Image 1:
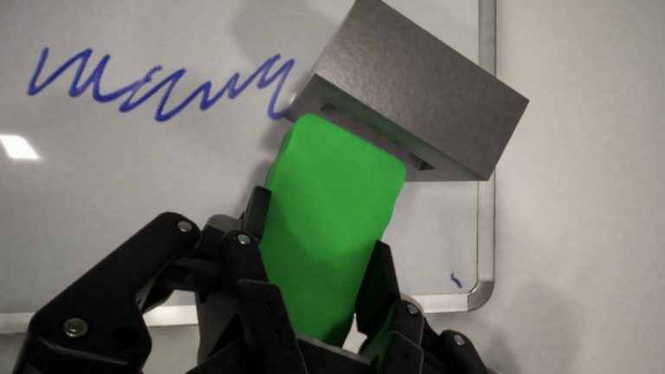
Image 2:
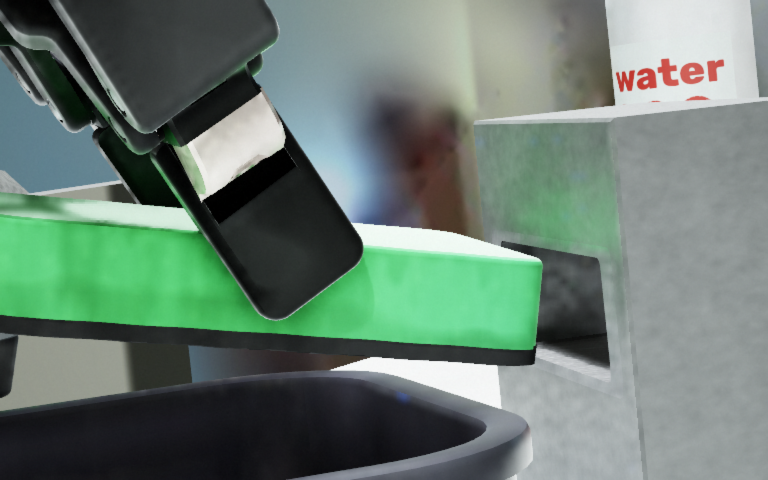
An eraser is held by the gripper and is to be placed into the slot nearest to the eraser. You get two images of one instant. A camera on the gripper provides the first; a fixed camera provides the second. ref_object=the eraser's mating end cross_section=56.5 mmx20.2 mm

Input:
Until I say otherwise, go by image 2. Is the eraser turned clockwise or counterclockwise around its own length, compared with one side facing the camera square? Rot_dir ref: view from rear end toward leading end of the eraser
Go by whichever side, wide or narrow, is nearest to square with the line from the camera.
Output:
clockwise
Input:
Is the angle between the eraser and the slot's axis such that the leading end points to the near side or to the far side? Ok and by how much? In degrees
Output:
far side, 6°
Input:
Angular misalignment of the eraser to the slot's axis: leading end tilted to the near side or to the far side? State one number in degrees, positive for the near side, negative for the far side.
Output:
-6
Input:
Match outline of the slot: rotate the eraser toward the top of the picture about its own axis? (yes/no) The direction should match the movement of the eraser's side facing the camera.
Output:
yes
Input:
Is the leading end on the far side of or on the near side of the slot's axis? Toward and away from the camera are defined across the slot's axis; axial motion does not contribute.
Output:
far side
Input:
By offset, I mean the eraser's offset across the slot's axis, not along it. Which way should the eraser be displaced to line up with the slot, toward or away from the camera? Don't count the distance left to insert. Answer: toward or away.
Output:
toward
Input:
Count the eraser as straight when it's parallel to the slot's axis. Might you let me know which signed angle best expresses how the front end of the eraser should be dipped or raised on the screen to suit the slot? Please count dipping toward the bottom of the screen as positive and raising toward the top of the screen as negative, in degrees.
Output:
-11°
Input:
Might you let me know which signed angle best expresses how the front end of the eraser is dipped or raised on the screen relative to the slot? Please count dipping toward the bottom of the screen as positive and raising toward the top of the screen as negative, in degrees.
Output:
+11°
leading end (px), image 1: (351, 140)
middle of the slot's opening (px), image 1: (376, 138)
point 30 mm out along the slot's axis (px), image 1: (346, 194)
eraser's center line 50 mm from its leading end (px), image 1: (310, 241)
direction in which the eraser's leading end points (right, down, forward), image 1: [0.36, -0.89, 0.27]
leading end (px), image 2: (497, 295)
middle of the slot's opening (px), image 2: (551, 306)
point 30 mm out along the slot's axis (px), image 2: (403, 326)
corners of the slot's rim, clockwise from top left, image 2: (499, 240), (600, 258), (611, 383), (510, 347)
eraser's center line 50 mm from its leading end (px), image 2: (255, 277)
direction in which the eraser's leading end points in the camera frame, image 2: [0.94, 0.08, 0.33]
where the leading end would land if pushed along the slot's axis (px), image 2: (533, 290)
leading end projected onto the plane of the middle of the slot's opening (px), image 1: (359, 126)
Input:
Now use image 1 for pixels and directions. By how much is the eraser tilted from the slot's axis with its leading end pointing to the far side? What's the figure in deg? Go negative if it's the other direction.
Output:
10
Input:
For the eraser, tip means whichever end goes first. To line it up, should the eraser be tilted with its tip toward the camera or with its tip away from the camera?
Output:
Tilt it 10° with its tip toward the camera.
